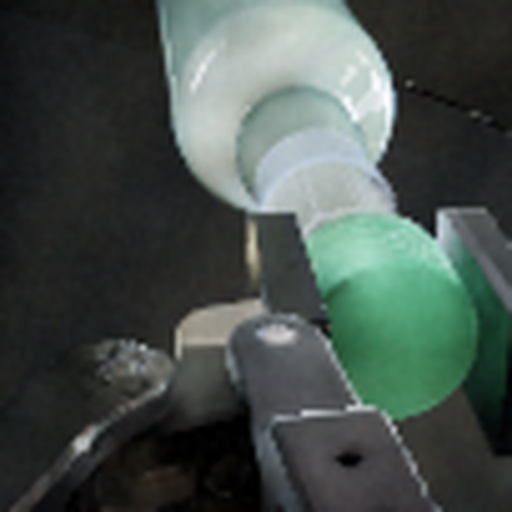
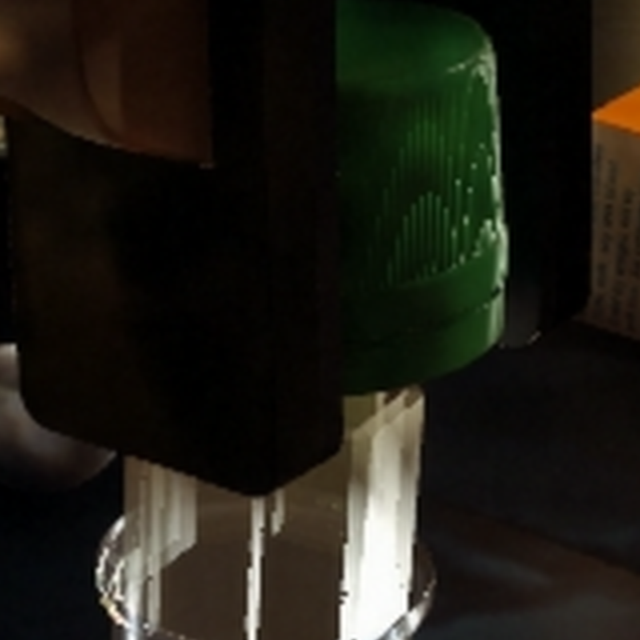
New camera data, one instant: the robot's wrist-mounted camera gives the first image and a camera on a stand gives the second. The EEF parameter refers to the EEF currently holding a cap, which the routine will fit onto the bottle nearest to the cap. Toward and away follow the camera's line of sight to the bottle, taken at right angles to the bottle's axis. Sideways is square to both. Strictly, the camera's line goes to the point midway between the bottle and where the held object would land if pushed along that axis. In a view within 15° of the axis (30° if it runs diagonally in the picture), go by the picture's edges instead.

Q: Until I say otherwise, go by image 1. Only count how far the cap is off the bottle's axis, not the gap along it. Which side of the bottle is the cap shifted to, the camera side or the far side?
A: The far side, 3 mm.
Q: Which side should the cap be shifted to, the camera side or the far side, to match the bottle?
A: The camera side, 3 mm.
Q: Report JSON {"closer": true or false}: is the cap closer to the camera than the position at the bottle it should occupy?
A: {"closer": false}
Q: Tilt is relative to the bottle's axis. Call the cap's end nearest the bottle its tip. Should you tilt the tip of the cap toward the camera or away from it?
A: toward
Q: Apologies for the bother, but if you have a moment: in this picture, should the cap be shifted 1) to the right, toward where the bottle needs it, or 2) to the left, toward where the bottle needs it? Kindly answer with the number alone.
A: 2
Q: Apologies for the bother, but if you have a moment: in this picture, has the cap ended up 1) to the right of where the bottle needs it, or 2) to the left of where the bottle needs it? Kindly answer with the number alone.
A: 1
